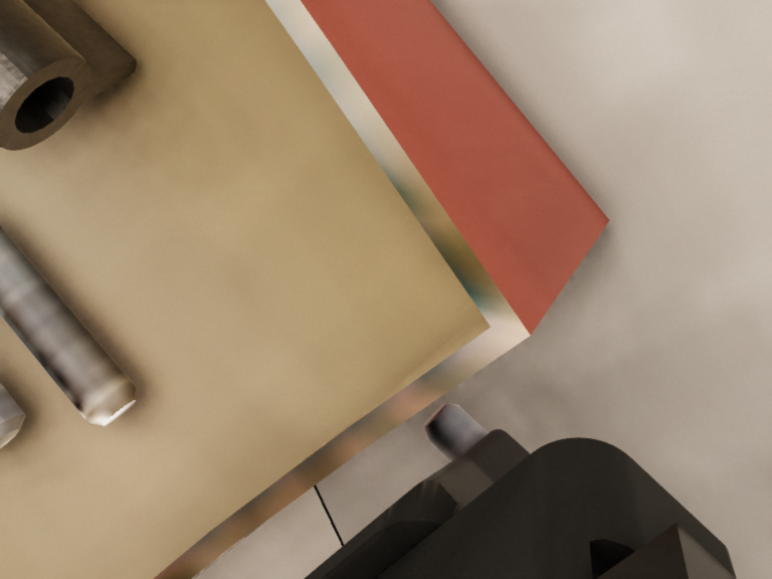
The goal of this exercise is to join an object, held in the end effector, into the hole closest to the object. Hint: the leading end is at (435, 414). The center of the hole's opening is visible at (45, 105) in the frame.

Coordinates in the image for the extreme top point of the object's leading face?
(450, 398)

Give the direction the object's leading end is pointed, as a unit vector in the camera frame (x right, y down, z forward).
[-0.72, -0.70, -0.03]

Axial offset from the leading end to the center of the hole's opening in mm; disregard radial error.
94 mm

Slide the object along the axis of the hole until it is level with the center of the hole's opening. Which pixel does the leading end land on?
(72, 70)

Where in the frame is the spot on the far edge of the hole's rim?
(58, 116)

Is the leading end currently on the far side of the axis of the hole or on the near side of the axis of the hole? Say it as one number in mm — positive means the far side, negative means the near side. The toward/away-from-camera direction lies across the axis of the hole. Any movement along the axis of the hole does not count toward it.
-2

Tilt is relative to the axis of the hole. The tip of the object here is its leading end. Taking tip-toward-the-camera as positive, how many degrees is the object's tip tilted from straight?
7.4 degrees

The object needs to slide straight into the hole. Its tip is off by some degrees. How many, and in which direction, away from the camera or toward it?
7.4 degrees, toward the camera.
